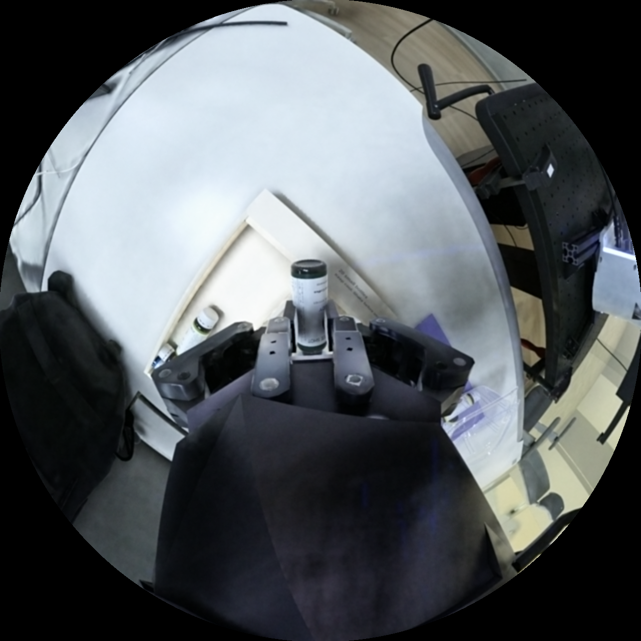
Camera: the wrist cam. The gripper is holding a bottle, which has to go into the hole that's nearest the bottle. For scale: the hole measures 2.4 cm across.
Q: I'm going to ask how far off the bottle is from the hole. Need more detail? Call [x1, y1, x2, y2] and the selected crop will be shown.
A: [230, 220, 400, 390]
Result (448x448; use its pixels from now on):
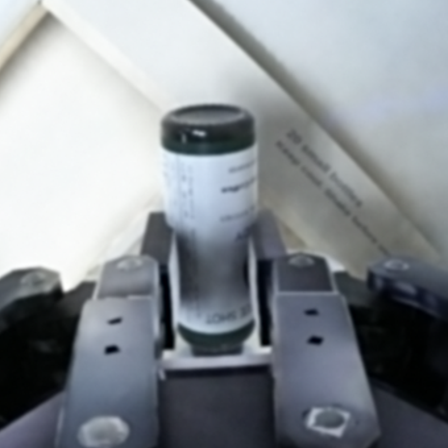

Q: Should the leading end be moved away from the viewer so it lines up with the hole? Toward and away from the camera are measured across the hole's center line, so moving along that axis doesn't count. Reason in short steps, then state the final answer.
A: Leading end at [217, 347], hole at [216, 357]
Gap along the axis ≈ 4.6 mm
Pushed straight in, it lands at [217, 360]
Its miss has a component of 2.6 px toward the viewer
Scale that way ≈ 1.74 px/mm
Offset = 2.6 / 1.74 = 1.5 mm
Final answer: Yes

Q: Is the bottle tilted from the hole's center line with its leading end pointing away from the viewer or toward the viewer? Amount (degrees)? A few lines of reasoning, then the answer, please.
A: If it were straight, the bottle would be seen about 59° from end-on
It's seen about 52° from end-on
Its tail end leans 59 - 52 = 7° toward the viewer, so its leading end points away from the viewer
Final answer: 7 degrees away

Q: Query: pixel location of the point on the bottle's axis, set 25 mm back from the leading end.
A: [213, 274]

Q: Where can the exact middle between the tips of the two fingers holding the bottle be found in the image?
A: [212, 244]

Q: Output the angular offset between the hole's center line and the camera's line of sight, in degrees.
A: 58

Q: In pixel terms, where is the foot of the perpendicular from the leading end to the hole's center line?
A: [216, 344]
